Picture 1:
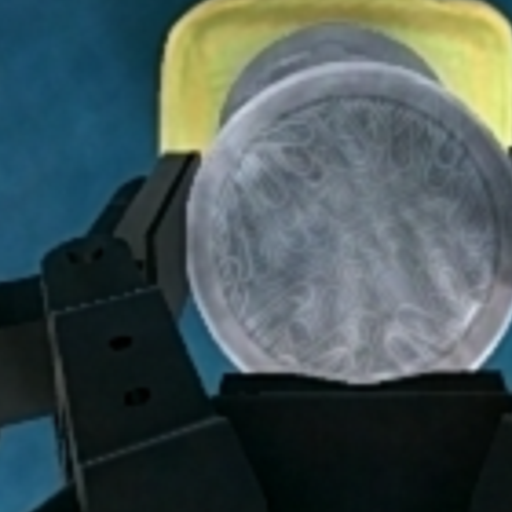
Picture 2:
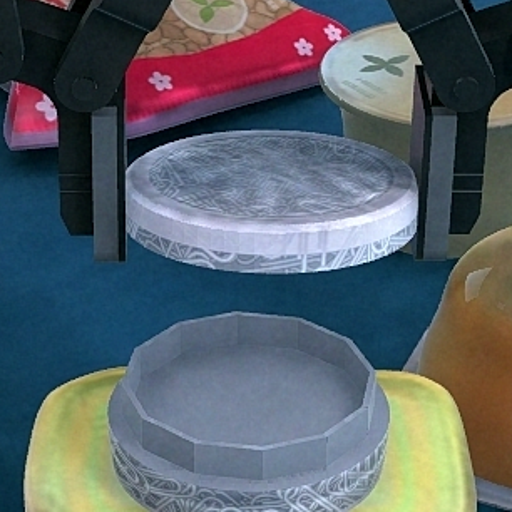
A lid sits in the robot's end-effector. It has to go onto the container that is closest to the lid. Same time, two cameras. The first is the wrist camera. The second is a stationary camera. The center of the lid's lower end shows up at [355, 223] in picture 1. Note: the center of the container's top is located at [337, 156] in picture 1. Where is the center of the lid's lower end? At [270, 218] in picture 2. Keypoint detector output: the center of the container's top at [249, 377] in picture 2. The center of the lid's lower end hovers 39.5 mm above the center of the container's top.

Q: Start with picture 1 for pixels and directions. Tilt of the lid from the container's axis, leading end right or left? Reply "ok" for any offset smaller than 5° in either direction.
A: ok
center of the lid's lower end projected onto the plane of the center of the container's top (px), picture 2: [268, 376]
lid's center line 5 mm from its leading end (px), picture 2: [271, 196]
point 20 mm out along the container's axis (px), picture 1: [336, 187]
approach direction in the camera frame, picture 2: [-0.03, 0.88, 0.47]
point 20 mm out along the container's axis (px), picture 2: [250, 299]
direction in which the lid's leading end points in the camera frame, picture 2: [-0.02, 0.94, 0.33]
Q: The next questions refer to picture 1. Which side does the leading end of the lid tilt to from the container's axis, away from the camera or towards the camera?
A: away
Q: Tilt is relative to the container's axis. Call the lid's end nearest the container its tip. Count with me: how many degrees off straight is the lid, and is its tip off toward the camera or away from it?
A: 8.5 degrees, away from the camera.
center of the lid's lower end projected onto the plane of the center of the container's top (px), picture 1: [353, 155]
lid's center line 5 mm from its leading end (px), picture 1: [355, 231]
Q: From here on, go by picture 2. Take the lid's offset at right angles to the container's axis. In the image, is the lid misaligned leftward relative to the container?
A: No
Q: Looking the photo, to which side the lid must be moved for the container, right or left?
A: Left
